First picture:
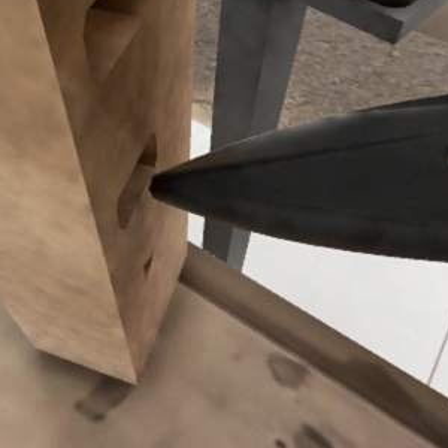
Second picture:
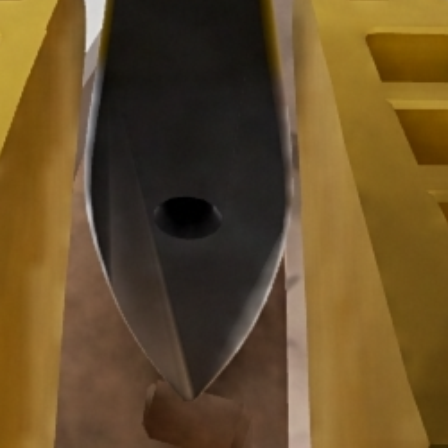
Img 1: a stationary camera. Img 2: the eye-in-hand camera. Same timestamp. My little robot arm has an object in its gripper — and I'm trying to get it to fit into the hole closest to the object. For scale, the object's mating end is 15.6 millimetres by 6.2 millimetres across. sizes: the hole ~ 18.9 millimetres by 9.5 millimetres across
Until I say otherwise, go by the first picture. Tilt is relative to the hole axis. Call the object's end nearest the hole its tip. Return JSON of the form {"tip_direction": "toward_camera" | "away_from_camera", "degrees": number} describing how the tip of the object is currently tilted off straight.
{"tip_direction": "away_from_camera", "degrees": 3}

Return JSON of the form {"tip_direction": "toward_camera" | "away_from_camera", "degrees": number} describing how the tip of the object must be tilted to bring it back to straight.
{"tip_direction": "toward_camera", "degrees": 3}

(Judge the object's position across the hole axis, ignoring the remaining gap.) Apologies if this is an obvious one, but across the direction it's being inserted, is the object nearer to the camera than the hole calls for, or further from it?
further

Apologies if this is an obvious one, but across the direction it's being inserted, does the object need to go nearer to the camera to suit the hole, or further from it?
nearer

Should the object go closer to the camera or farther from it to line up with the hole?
Closer

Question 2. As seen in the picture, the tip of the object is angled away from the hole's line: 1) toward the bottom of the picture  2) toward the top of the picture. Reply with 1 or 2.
1

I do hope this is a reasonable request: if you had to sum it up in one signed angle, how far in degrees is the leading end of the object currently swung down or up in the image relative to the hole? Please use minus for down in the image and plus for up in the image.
-16°

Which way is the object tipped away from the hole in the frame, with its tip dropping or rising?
dropping
